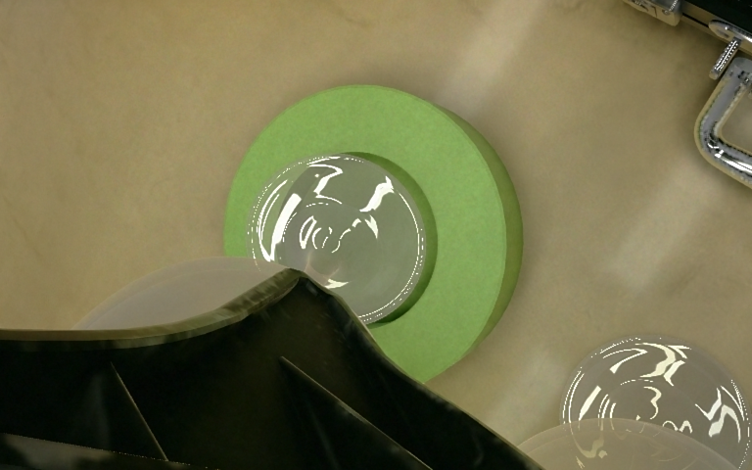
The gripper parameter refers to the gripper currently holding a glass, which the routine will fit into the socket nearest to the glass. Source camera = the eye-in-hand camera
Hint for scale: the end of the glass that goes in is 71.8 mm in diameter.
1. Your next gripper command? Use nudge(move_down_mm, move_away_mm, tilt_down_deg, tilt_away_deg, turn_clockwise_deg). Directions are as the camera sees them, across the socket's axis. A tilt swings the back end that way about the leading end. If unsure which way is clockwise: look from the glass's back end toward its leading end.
nudge(0.6, 0.2, -16, 14, 0)

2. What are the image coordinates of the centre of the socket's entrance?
(352, 241)

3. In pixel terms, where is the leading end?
(335, 241)

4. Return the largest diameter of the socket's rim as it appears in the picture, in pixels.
178

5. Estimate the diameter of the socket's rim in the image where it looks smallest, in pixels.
161

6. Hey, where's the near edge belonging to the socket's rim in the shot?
(437, 231)

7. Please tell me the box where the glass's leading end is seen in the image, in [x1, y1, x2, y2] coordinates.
[248, 152, 426, 325]

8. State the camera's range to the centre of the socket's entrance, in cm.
31.1 cm

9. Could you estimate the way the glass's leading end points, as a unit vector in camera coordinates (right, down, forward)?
[0.13, -0.30, 0.95]

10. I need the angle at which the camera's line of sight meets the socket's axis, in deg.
25

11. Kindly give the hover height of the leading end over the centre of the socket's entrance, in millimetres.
16

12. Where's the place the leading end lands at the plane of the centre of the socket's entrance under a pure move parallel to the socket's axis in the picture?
(353, 239)

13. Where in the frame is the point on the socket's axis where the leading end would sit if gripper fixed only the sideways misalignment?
(335, 243)
